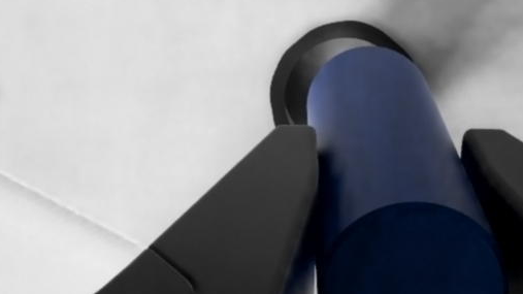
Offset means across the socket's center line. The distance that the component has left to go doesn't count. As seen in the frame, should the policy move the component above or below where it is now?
Below

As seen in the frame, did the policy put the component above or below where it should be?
Above

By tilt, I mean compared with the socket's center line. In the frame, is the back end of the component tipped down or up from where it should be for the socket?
down

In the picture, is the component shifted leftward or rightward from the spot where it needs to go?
It's shifted rightward.
